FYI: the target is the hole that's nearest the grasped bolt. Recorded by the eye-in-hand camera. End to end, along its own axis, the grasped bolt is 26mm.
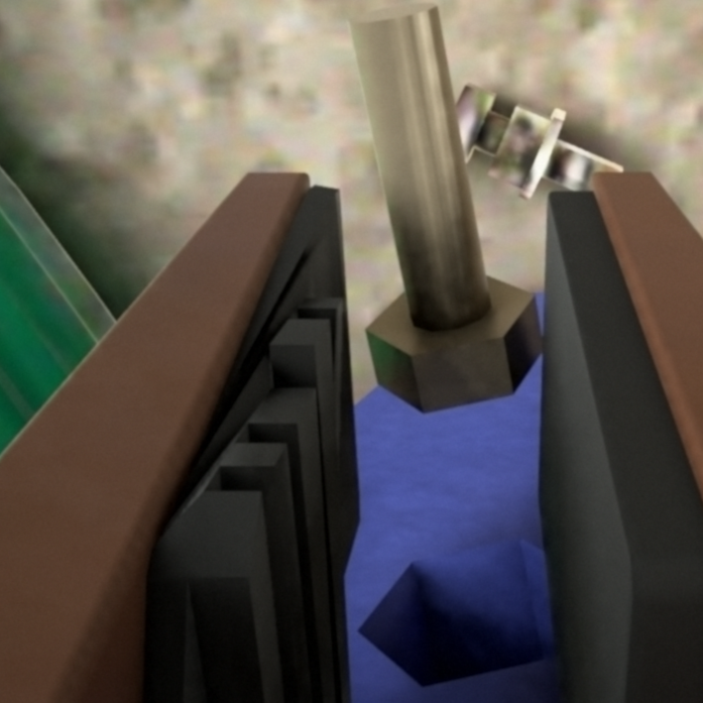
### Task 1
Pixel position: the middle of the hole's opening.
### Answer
(476, 604)
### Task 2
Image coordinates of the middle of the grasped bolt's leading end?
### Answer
(461, 366)
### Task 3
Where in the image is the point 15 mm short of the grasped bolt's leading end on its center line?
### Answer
(423, 173)
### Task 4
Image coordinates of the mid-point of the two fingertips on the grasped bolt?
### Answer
(451, 352)
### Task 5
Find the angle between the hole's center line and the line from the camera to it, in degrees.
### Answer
56
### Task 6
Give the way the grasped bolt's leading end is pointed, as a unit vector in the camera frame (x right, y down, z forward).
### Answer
[0.16, 0.93, 0.33]
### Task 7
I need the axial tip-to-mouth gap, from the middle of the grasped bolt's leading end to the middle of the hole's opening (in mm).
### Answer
20
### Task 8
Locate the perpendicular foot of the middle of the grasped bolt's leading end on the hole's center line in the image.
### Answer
(427, 369)
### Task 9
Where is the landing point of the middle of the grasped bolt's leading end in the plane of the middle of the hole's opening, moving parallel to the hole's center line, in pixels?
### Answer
(508, 603)
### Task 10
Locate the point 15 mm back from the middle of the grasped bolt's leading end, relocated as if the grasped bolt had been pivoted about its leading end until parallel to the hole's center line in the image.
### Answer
(421, 167)
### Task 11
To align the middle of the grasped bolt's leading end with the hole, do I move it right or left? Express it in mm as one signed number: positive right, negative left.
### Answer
-2
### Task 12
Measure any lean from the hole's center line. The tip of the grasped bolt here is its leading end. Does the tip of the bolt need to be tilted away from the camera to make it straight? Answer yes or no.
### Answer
no
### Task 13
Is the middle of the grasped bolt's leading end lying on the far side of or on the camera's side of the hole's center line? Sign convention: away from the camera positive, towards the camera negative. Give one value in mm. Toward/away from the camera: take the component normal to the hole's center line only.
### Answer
-1
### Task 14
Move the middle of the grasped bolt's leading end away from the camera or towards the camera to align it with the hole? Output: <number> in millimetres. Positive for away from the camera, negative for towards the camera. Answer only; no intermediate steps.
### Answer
1
